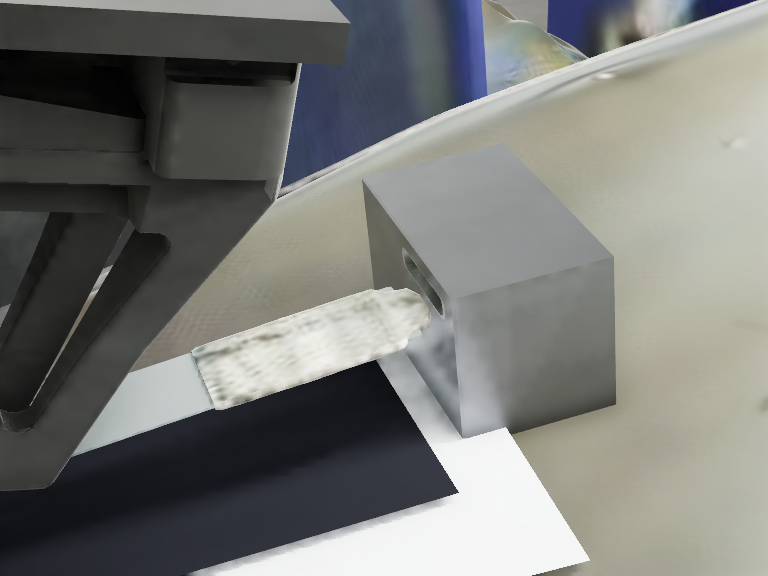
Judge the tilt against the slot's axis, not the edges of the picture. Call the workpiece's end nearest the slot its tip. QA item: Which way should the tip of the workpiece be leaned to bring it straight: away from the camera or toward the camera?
The tip should be leaned 2° away from the camera.

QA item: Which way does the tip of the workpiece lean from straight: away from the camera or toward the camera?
The tip leans 2° toward the camera.

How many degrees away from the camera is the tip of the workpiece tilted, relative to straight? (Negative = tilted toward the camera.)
-2°

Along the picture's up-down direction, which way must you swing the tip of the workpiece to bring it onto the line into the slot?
Downward

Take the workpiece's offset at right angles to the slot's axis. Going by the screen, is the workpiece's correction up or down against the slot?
The correction is up on the screen.

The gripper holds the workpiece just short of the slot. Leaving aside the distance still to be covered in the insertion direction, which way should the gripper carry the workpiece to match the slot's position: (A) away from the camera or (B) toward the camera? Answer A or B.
A

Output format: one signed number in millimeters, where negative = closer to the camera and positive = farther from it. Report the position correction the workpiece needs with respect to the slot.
7.0

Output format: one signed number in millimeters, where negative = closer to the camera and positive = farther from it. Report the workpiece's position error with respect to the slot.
-7.0
